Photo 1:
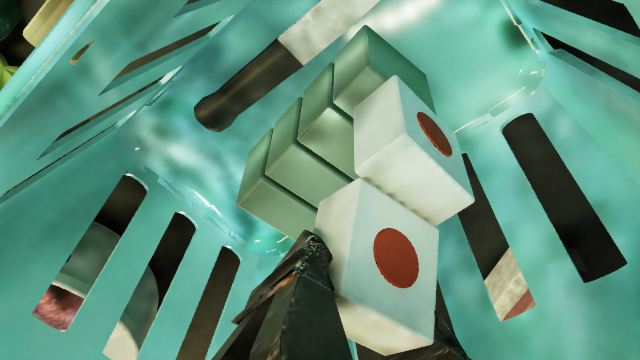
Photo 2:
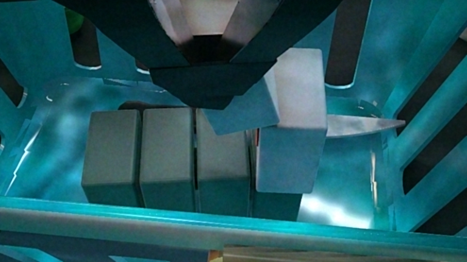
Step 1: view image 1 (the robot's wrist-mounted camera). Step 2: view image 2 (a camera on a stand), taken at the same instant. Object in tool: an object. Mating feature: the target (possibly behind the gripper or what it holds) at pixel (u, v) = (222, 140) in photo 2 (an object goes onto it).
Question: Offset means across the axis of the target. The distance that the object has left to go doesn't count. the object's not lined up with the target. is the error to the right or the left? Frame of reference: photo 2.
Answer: to the right
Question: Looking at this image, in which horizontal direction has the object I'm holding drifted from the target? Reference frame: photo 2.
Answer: To the right.
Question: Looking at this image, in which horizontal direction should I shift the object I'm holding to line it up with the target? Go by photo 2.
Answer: To the left.
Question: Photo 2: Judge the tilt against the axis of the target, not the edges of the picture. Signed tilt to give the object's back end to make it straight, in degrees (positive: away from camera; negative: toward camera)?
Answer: +4°
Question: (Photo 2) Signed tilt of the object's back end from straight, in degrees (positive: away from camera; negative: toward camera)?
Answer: -4°
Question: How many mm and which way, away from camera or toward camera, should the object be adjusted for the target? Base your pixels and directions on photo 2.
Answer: 6.7 mm away from the camera.
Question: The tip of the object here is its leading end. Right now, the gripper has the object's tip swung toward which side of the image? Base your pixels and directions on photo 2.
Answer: Right
